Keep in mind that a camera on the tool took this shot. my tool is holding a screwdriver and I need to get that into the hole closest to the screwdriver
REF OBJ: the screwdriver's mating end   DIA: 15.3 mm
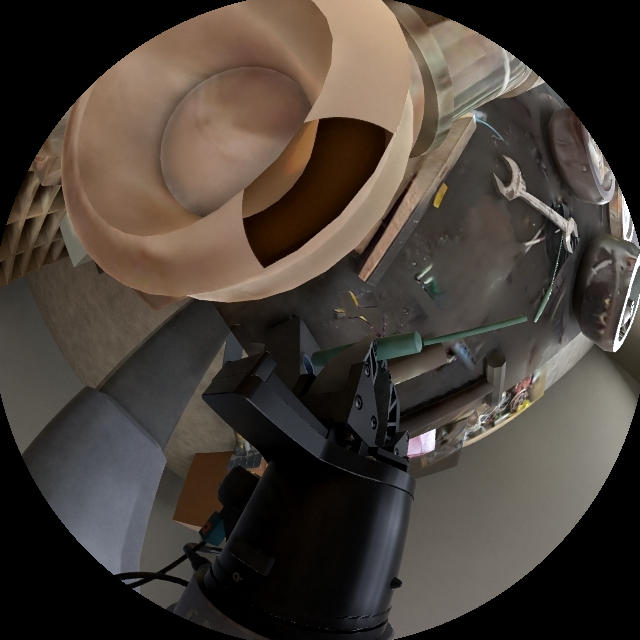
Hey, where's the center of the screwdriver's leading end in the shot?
(314, 359)
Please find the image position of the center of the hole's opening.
(308, 366)
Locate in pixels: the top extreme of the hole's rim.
(304, 356)
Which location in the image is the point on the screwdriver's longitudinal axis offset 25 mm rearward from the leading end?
(337, 356)
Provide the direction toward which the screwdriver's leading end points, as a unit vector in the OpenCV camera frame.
[-0.75, 0.23, 0.62]
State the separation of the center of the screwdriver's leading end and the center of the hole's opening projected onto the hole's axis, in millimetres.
7.8 mm
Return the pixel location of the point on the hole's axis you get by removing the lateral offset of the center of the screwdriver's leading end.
(316, 363)
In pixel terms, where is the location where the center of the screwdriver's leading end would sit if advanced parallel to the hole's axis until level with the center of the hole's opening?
(306, 362)
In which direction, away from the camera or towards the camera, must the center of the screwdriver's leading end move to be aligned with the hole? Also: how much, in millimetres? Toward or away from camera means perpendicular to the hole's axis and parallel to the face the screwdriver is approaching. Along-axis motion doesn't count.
Unclear from this view: probably between 1.0 mm towards and 12.0 mm away. I'd look again from closer, or from another side.
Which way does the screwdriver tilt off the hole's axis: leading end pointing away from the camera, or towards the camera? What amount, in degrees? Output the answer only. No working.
away, 28 degrees
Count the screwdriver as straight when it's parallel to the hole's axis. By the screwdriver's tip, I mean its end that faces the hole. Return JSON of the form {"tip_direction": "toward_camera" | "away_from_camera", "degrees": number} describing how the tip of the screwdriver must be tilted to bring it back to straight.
{"tip_direction": "toward_camera", "degrees": 28}
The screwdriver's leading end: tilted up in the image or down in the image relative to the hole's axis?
up
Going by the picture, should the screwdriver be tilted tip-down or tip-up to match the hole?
tip-down
